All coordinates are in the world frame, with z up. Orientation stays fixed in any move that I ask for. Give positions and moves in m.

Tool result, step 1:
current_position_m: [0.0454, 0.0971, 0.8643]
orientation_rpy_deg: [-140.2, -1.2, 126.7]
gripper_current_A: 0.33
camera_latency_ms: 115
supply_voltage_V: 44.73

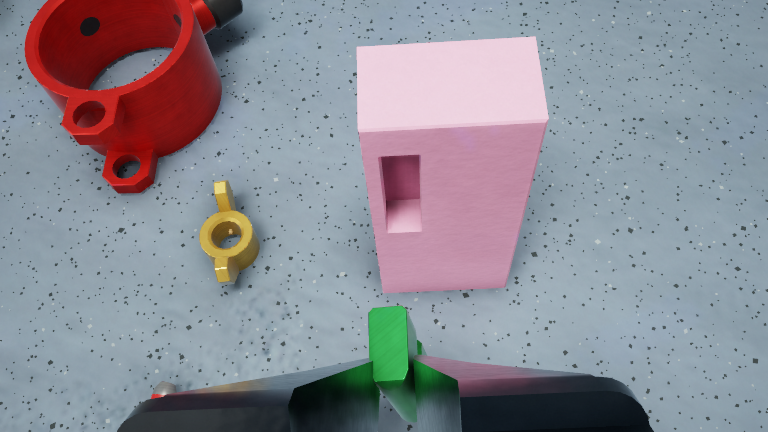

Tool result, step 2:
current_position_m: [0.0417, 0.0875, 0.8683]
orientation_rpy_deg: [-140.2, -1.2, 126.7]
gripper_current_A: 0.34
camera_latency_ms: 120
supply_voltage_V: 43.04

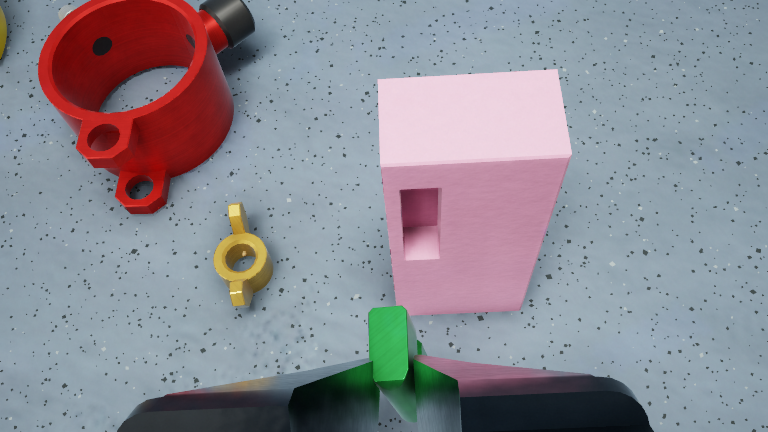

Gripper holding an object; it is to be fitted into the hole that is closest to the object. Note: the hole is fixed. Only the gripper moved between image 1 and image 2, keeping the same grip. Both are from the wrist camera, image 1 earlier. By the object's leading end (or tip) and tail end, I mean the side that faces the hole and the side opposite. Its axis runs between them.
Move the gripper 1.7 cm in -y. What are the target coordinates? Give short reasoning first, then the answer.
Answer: Now at [0.0417, 0.0875, 0.8683]
Move by [0.0000, -0.0170, 0.0000]
x: 0.0417 + 0.0000 = 0.0417
y: 0.0875 - 0.0170 = 0.0705
z: 0.8683 + 0.0000 = 0.8683
Answer: [0.0417, 0.0705, 0.8683]
